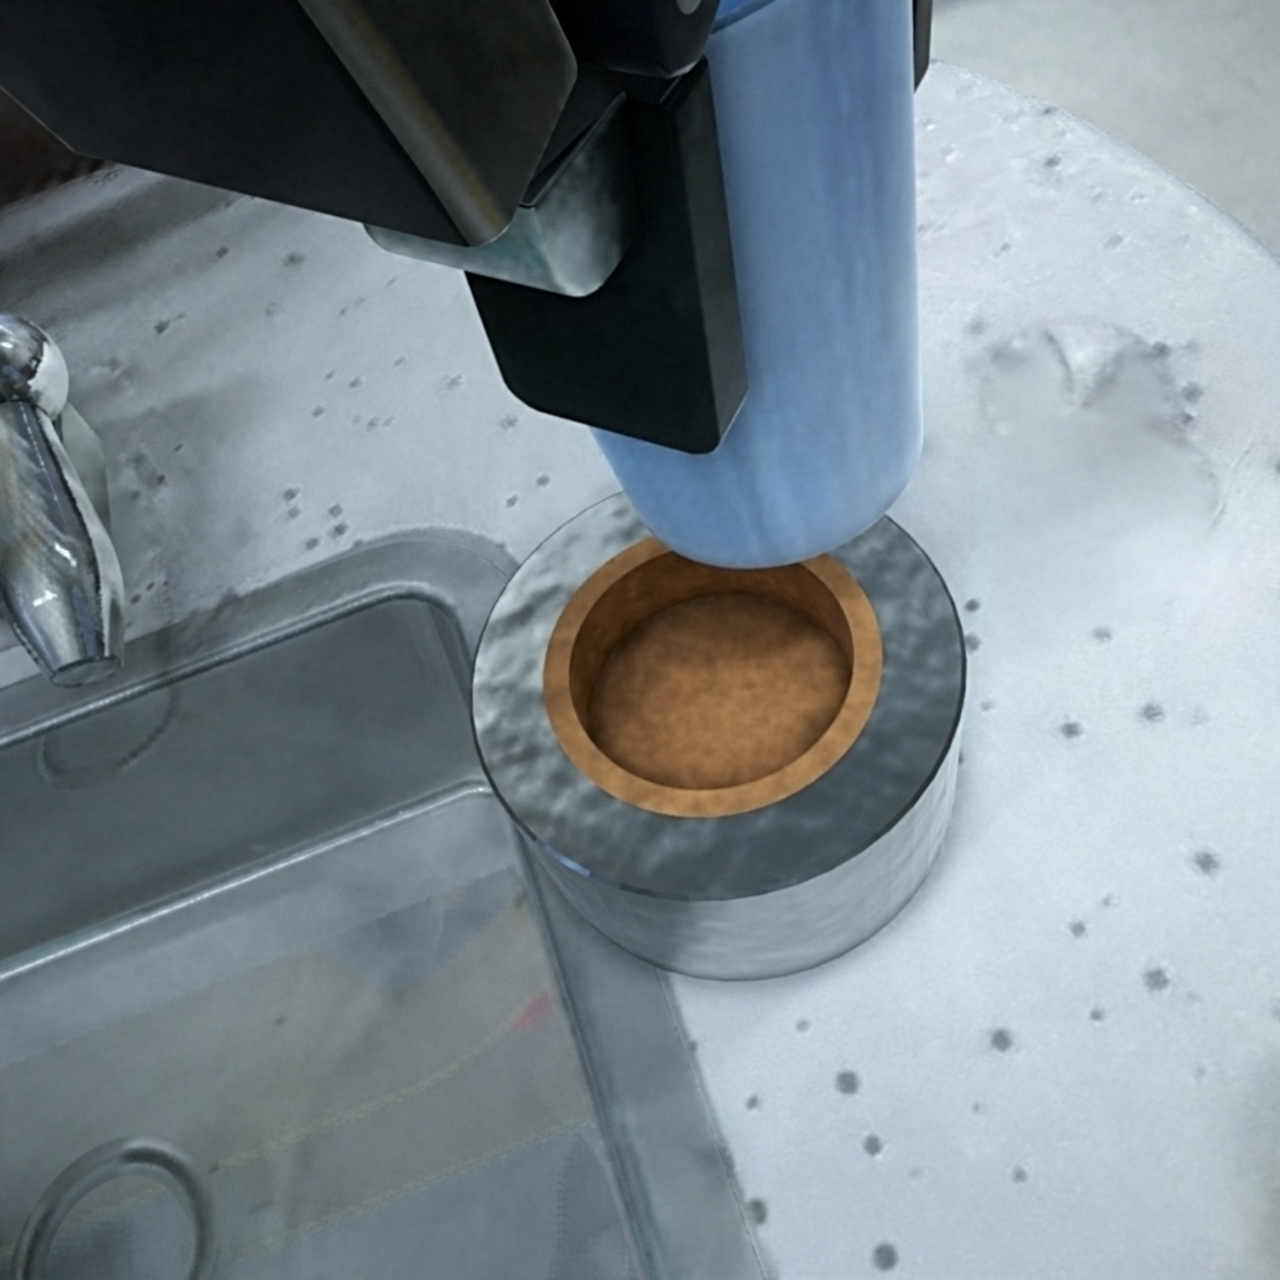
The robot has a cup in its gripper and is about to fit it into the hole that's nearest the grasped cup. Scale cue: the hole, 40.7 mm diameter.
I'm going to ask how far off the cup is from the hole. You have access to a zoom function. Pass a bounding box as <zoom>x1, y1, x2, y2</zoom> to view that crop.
<zoom>460, 230, 1200, 970</zoom>
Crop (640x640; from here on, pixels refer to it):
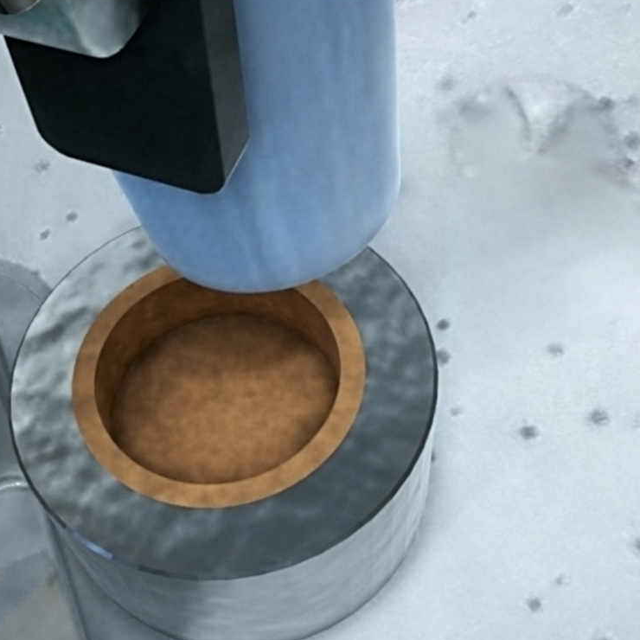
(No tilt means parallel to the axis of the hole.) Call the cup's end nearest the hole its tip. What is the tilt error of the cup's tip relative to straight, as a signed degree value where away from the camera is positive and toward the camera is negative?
-4.8°
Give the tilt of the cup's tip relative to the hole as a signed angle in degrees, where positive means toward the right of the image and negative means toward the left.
+5.9°
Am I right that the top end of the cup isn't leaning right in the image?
Yes
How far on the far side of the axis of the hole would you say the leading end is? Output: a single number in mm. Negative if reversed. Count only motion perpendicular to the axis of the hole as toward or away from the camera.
12.7
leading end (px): [271, 196]
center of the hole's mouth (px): [214, 370]
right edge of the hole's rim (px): [338, 348]
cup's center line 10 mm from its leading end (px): [256, 147]
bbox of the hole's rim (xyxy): [94, 270, 340, 484]
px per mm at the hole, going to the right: 6.1
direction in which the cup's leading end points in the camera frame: [0.29, 0.57, 0.77]
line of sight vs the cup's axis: 45.4 degrees
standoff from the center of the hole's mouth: 25.2 mm
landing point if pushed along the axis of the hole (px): [283, 293]
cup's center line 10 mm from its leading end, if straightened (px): [265, 149]
